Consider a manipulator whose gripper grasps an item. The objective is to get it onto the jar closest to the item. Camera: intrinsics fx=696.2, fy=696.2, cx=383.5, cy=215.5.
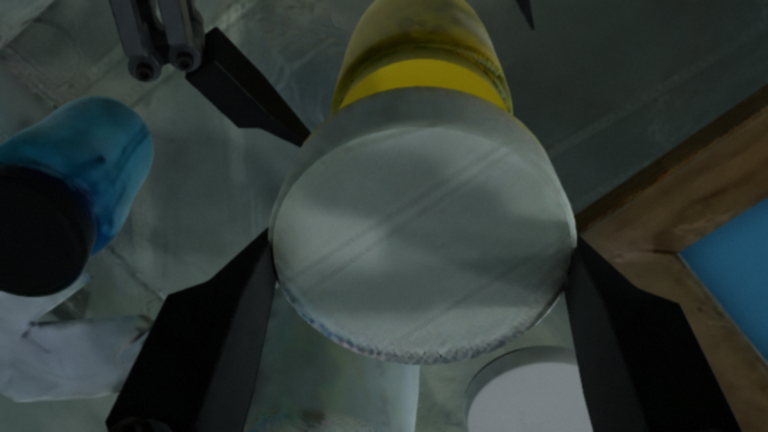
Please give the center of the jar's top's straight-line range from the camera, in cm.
20.5 cm
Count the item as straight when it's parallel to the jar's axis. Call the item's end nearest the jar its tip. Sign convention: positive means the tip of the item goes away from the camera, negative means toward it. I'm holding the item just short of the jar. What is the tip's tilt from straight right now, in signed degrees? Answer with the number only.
-5
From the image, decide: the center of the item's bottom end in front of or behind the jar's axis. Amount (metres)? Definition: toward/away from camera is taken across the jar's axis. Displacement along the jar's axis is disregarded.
In front, 0.0118 m
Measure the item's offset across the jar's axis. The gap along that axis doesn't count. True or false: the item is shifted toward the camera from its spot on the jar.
True
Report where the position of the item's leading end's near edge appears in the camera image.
(418, 85)
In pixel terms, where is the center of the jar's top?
(421, 148)
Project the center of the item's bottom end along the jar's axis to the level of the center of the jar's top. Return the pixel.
(419, 110)
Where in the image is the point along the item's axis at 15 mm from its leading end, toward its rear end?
(420, 255)
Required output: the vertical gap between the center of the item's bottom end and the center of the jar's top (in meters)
0.0590 m
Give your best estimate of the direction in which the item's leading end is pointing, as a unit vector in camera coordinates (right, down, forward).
[0.05, -0.56, 0.83]
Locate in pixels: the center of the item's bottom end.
(420, 212)
